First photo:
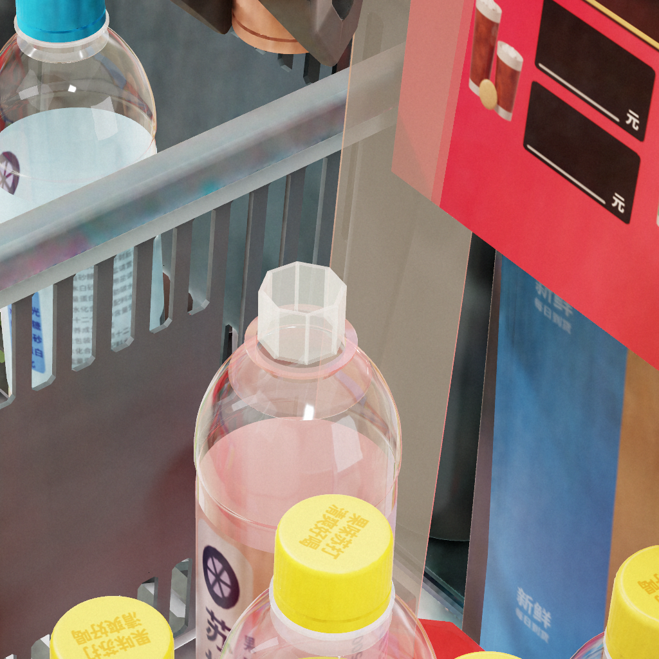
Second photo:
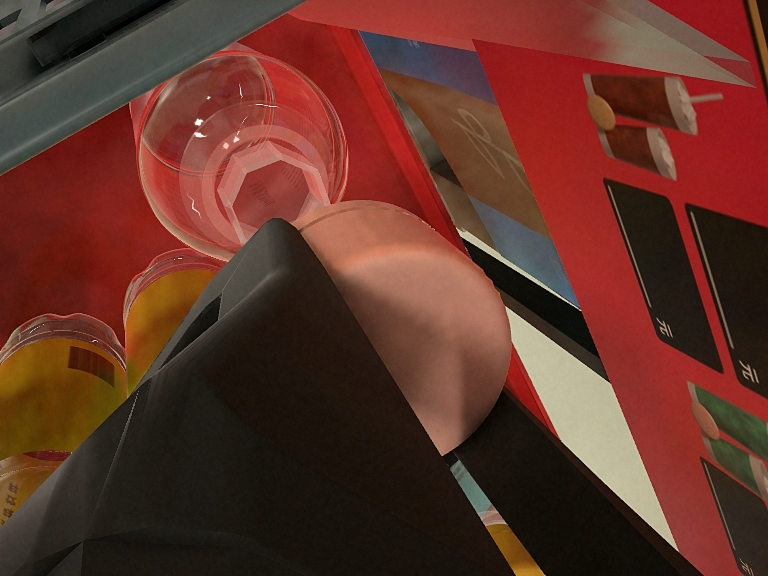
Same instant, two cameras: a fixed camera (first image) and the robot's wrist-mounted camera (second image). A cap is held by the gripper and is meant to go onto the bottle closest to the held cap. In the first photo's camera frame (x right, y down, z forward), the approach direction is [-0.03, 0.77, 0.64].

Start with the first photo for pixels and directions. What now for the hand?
Shift the cap 0.53 cm right and 0.54 cm closer to the camera. Then guide it straight on.
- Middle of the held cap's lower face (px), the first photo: (289, 21)
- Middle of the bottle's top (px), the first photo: (302, 288)
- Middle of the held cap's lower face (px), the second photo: (356, 306)
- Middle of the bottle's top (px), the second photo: (279, 206)
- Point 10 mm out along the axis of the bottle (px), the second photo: (287, 217)
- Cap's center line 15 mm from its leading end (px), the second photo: (387, 349)
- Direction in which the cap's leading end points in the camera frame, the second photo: [-0.28, -0.32, 0.91]
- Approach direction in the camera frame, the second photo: [-0.29, -0.32, 0.90]
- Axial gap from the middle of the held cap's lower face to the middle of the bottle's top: 8.31 cm
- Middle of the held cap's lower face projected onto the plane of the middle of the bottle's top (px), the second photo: (260, 179)
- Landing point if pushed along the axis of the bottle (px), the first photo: (283, 275)
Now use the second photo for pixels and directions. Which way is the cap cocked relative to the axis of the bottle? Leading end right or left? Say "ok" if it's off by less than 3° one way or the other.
ok
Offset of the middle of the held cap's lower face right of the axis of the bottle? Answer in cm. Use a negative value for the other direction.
-0.41
